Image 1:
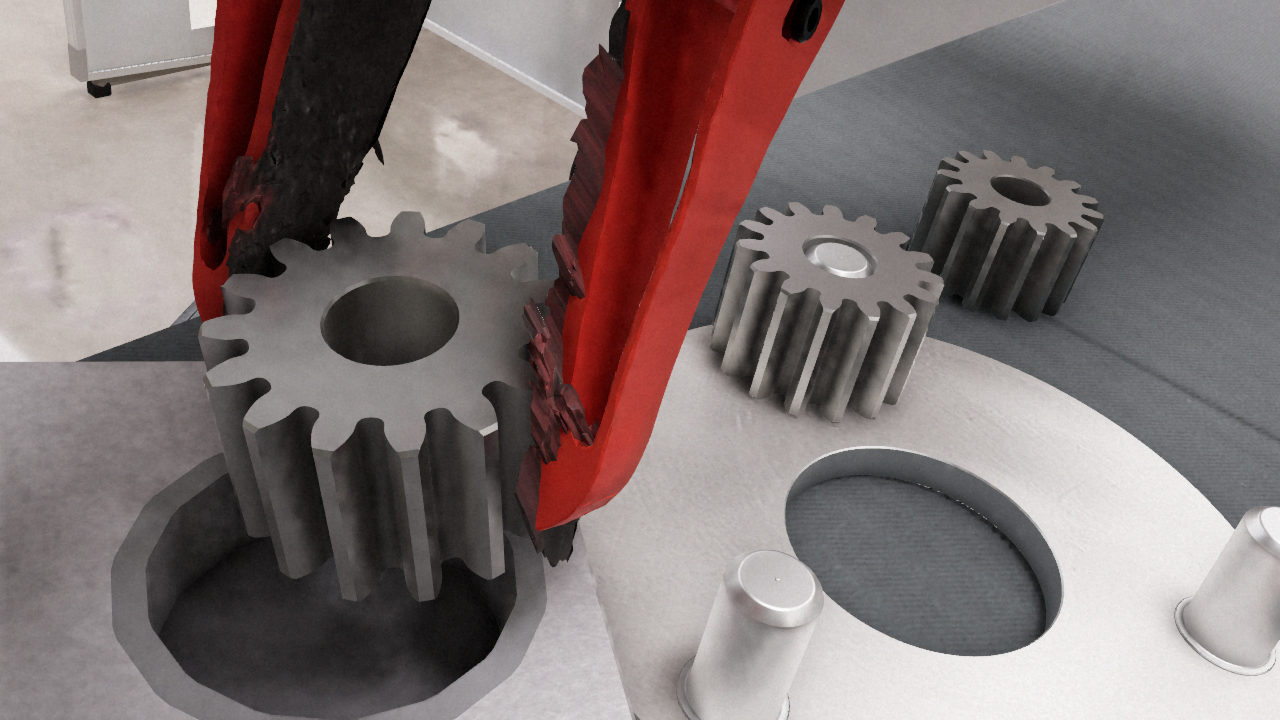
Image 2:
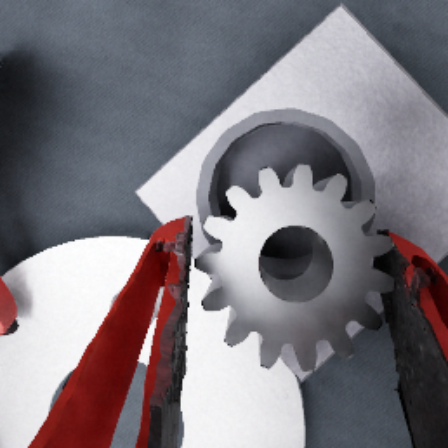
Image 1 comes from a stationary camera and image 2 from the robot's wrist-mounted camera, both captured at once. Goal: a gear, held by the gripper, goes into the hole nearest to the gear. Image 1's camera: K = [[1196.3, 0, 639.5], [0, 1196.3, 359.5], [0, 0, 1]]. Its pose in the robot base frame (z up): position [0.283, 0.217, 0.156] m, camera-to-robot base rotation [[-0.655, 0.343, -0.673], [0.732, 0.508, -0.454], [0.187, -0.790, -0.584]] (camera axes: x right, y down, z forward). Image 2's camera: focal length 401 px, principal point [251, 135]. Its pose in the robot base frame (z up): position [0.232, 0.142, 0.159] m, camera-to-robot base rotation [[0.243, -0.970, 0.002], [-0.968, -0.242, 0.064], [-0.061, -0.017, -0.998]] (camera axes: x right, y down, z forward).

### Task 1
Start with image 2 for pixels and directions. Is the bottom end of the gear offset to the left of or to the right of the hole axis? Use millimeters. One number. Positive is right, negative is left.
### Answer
0
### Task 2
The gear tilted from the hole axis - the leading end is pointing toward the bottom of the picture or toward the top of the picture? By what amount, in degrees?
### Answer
Down, 10°
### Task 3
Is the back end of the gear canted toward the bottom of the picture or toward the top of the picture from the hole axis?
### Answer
Up
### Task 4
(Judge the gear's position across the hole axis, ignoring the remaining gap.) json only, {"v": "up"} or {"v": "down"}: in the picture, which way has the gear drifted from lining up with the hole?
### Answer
{"v": "down"}
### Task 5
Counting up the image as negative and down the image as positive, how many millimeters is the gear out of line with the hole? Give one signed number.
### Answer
+13 mm
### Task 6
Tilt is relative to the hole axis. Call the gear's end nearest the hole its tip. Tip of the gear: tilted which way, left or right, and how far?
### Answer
4° to the left
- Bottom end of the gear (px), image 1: [409, 468]
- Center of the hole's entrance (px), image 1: [338, 568]
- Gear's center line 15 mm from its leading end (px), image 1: [398, 385]
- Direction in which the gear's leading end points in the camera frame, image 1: [-0.05, 0.73, 0.68]
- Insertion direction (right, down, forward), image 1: [-0.19, 0.79, 0.58]
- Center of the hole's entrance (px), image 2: [284, 197]
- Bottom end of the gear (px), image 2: [284, 251]
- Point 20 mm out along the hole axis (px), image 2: [286, 209]
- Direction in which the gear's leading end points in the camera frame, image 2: [-0.01, 0.18, 0.98]
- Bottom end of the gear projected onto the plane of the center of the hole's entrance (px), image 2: [284, 244]
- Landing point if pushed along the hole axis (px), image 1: [405, 509]
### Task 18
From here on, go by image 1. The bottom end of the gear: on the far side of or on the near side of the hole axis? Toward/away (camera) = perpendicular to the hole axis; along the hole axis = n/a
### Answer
Far side
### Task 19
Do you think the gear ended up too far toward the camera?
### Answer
No
